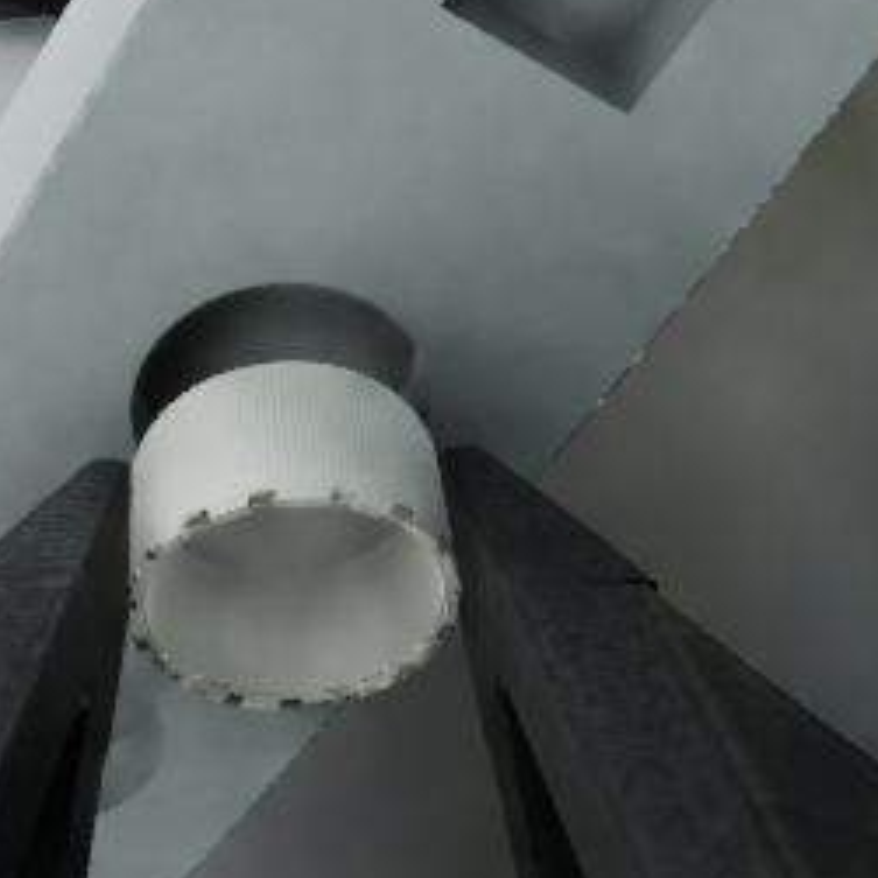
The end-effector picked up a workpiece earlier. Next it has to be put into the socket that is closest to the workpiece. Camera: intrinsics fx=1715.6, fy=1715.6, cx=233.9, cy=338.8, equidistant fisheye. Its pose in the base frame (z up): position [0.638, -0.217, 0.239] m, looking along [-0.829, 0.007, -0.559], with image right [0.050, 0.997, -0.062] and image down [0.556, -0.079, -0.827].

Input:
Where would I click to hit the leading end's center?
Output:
[283, 468]

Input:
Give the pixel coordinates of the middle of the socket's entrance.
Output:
[281, 411]

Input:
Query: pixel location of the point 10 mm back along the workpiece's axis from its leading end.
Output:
[290, 543]

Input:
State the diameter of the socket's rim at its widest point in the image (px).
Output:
301

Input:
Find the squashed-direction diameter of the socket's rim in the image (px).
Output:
241

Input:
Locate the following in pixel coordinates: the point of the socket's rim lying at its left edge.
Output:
[131, 429]

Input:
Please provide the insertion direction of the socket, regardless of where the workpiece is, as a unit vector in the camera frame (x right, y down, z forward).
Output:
[-0.05, -0.56, 0.83]

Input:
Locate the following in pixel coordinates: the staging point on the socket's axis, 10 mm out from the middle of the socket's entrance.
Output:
[288, 471]

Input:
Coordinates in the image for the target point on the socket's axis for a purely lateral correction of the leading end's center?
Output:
[288, 466]

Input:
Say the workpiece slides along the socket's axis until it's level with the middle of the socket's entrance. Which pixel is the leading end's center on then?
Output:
[276, 412]

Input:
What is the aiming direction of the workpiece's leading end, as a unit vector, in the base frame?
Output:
[-0.99, 0.02, 0.13]

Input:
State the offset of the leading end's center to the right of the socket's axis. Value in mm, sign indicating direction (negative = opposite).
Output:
0

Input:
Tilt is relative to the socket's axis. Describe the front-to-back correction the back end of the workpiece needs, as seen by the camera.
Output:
Leaning toward the camera

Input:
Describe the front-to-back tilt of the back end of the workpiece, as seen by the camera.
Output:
Leaning away from the camera

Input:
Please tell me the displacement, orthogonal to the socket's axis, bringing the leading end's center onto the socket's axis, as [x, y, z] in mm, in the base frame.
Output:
[0.0, 0.5, 0.1]

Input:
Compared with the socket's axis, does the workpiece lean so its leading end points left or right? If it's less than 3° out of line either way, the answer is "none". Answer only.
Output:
none

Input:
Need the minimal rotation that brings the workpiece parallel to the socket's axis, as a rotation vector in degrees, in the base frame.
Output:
[0, -7, 1]
